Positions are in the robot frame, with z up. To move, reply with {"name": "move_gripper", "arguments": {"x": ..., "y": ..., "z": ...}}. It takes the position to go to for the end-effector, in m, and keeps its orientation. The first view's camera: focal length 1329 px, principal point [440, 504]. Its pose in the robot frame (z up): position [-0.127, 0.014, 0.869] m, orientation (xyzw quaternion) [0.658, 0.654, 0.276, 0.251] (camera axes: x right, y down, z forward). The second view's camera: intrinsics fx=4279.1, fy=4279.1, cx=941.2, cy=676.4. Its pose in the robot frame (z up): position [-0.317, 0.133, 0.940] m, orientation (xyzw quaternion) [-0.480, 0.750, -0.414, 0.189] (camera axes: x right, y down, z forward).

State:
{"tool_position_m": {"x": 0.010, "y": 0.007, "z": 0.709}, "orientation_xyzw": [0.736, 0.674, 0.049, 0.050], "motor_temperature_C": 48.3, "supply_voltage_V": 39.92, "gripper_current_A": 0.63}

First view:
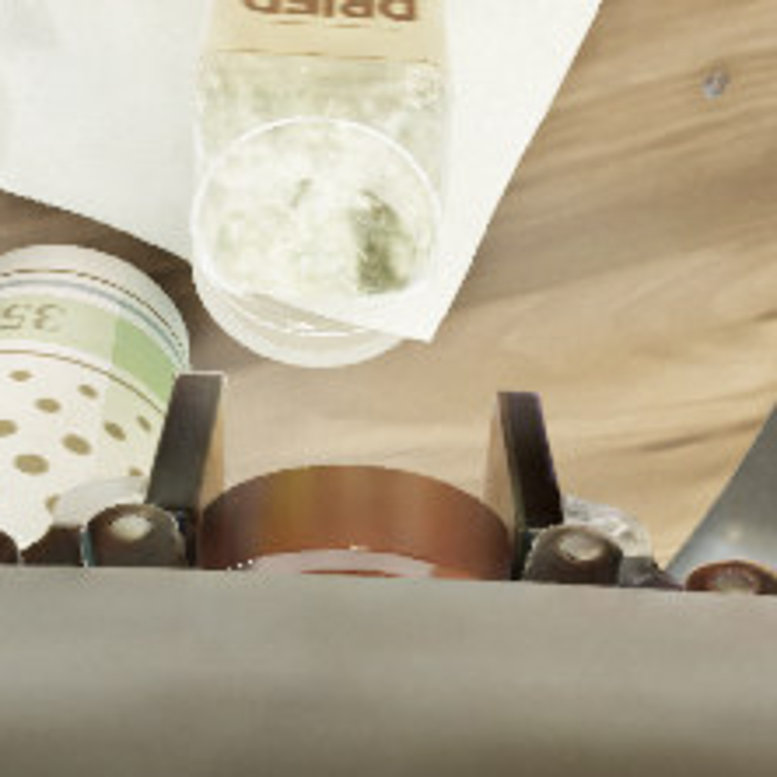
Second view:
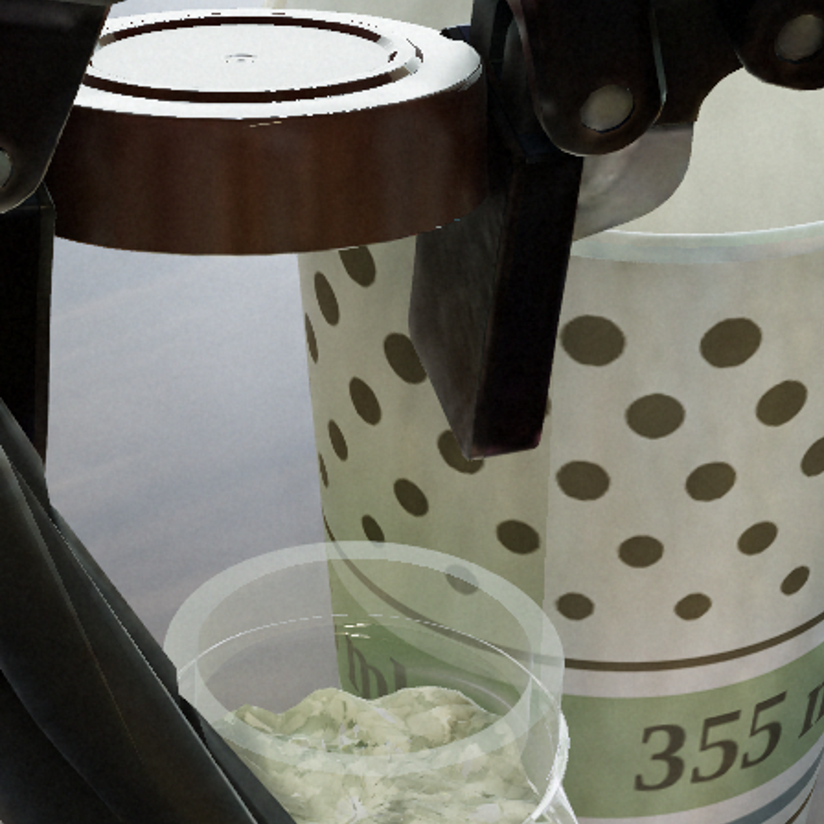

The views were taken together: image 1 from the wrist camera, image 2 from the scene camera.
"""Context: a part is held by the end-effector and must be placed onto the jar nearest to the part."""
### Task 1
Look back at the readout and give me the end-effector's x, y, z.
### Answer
{"x": 0.010, "y": 0.007, "z": 0.709}
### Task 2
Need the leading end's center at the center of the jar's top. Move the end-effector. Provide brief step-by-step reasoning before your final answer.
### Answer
Now at {"x": 0.010, "y": 0.007, "z": 0.709}
Move by {"x": -0.020, "y": -0.006, "z": -0.041}
x: 0.010 - 0.020 = -0.010
y: 0.007 - 0.006 = 0.001
z: 0.709 - 0.041 = 0.668
So: {"name": "move_gripper", "arguments": {"x": -0.010, "y": 0.001, "z": 0.668}}
